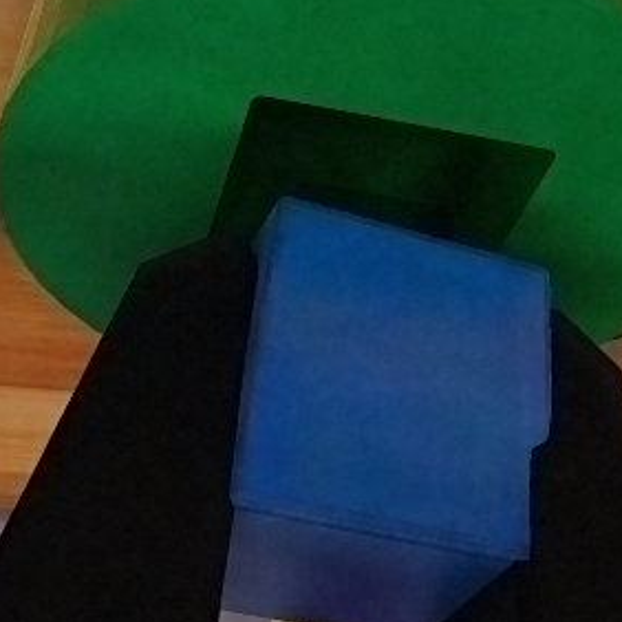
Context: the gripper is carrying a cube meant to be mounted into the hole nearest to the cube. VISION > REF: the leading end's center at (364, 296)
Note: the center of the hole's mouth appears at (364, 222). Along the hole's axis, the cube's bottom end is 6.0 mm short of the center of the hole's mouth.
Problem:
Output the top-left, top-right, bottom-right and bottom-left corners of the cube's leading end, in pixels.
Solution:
(281, 188), (552, 264), (431, 383), (196, 325)

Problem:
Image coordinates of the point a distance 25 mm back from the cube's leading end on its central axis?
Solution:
(340, 541)

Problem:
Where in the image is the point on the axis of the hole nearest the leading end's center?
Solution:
(364, 270)

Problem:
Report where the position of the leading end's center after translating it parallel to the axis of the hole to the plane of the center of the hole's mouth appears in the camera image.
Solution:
(365, 249)

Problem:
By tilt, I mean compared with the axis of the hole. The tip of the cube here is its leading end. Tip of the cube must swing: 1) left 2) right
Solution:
1

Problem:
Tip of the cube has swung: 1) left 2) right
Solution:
2

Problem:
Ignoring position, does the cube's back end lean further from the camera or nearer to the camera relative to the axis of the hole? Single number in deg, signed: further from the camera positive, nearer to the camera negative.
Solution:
4.4

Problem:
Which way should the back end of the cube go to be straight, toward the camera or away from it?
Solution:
Toward the camera, by 4.4°.

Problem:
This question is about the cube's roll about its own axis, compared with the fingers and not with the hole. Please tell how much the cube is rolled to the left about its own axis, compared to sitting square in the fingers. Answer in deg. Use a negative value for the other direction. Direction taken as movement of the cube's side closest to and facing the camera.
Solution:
-6.1

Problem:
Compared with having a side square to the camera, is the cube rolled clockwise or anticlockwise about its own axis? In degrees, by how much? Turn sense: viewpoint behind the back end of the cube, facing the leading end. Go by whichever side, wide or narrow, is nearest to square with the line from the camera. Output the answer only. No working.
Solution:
Clockwise, 18.2 deg

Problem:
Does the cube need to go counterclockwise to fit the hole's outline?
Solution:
Yes

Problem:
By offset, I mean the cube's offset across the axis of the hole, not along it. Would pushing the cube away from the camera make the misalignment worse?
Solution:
Yes

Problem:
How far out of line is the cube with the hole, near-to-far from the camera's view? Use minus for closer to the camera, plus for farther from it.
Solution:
+4.8 mm
